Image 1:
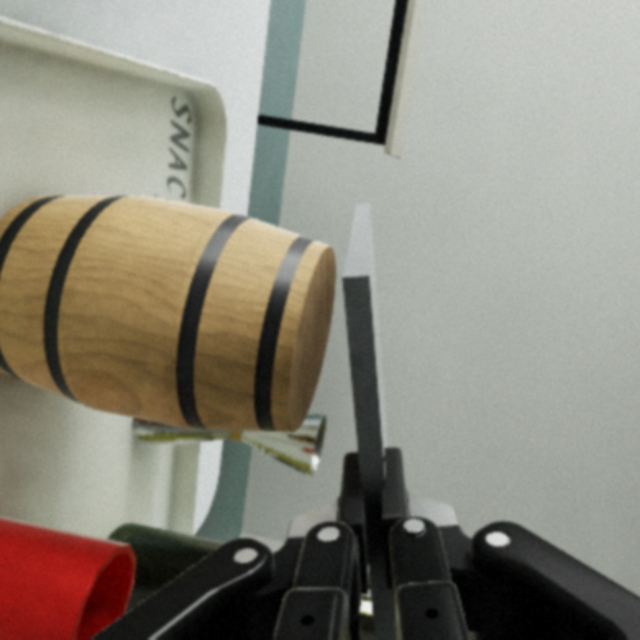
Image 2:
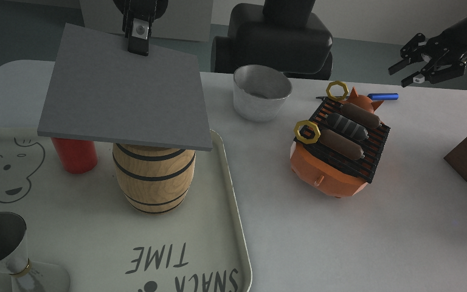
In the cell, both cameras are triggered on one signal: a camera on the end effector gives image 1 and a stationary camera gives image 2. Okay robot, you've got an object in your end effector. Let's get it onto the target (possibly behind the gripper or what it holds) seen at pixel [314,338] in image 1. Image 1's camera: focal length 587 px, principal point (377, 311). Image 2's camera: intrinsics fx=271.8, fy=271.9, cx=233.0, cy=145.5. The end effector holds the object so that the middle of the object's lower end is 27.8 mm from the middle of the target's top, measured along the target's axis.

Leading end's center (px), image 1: (366, 409)
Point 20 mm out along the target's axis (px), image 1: (361, 347)
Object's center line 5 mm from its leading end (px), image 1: (379, 408)
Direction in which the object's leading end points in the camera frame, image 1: [-1.00, 0.07, 0.01]
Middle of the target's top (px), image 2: (154, 123)
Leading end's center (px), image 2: (136, 88)
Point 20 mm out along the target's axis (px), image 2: (154, 108)
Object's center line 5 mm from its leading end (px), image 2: (137, 84)
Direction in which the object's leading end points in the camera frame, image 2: [-0.41, 0.57, 0.71]
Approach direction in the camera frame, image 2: [-0.18, 0.68, 0.71]
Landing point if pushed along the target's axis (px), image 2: (138, 109)
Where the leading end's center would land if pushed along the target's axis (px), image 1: (296, 396)
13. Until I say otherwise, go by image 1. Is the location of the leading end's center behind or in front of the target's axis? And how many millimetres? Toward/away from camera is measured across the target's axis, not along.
14 mm in front
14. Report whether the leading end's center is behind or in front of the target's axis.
In front
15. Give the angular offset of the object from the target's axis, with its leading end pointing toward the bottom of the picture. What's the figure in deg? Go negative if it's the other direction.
15
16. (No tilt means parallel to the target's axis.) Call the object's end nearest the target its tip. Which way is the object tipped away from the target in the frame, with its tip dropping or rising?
dropping
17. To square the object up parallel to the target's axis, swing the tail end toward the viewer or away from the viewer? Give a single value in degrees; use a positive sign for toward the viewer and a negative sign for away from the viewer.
2
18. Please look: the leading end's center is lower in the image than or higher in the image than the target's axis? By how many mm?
24 mm lower
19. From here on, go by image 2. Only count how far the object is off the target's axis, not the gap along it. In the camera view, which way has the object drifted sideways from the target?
To the left
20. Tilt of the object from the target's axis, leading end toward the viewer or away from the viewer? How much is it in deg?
8° away
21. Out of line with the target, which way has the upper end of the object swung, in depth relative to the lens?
Toward the lens
